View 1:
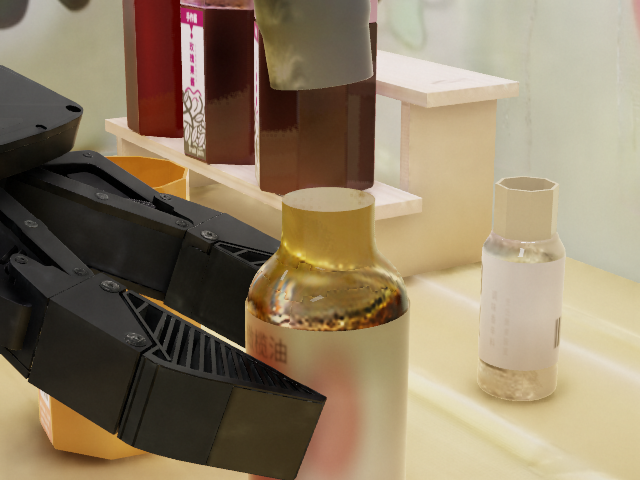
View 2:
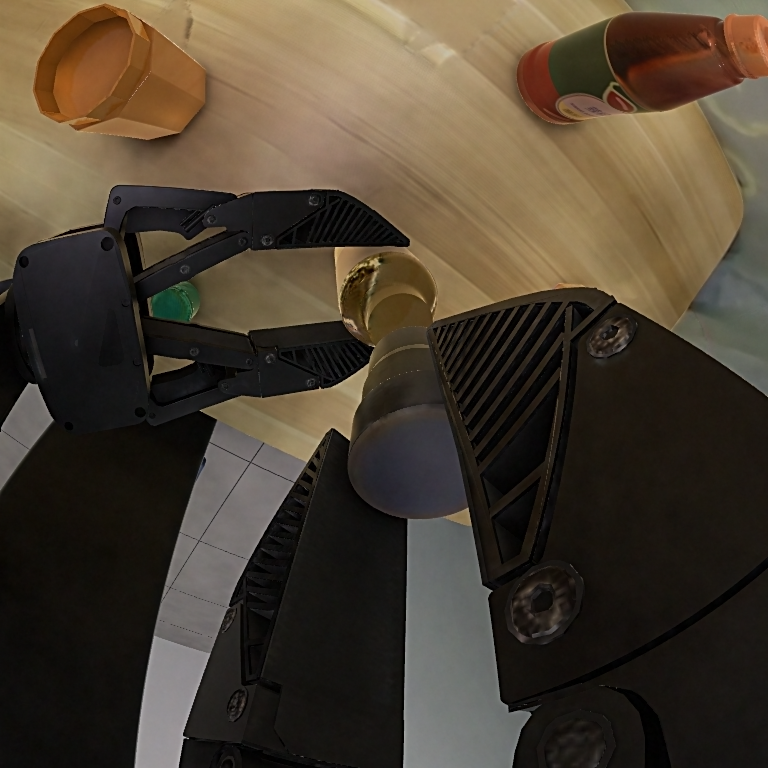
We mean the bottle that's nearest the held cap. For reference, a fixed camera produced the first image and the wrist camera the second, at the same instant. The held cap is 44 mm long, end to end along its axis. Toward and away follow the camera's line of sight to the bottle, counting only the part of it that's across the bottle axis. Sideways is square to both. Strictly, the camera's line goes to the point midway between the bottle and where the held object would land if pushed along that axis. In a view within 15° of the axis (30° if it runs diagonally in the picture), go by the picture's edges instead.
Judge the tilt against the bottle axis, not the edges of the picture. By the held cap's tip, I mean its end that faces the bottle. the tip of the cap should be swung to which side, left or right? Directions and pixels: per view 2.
left
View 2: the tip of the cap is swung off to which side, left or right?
right
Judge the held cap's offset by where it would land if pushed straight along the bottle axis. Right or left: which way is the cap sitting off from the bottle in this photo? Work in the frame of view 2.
left
